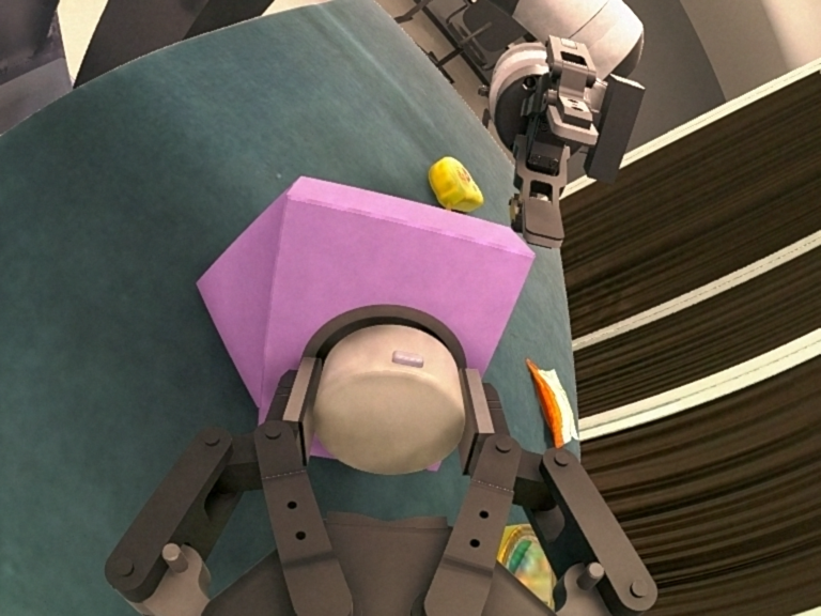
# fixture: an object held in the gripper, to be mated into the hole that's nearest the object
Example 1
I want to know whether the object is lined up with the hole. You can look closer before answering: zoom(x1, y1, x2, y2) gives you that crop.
zoom(260, 240, 520, 500)
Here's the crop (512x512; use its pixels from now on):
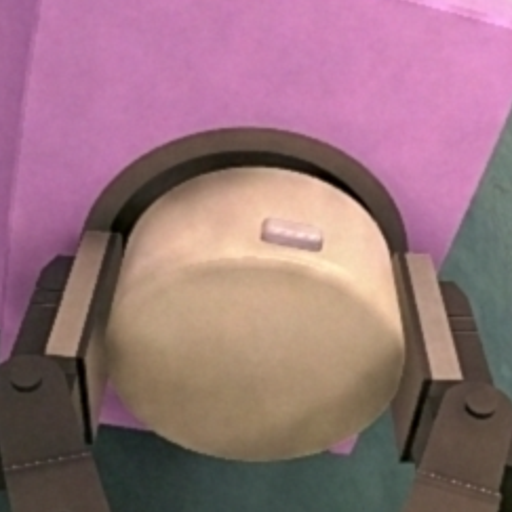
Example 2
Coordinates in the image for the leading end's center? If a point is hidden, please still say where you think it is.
x=257, y=279
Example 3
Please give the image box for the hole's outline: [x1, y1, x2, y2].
[102, 150, 384, 371]
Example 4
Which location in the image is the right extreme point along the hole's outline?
x=384, y=262
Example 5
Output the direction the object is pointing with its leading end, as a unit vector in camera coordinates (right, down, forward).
[-0.02, -0.50, 0.87]
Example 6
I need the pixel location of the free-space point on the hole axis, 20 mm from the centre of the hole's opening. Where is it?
x=248, y=338
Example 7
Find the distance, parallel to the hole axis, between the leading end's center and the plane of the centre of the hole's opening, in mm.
3 mm
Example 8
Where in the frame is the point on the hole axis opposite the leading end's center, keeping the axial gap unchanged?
x=244, y=283
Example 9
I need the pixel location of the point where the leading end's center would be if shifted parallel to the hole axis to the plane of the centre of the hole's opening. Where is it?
x=256, y=268
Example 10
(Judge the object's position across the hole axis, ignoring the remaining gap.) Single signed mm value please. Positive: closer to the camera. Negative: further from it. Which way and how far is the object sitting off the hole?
1
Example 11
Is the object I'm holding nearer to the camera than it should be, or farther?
It's nearer than it should be.
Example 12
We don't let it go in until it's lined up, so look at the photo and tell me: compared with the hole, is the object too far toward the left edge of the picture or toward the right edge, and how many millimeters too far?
Toward the right edge, 3 mm
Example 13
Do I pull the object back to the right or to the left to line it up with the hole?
left
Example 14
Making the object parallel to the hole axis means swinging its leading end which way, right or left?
Left
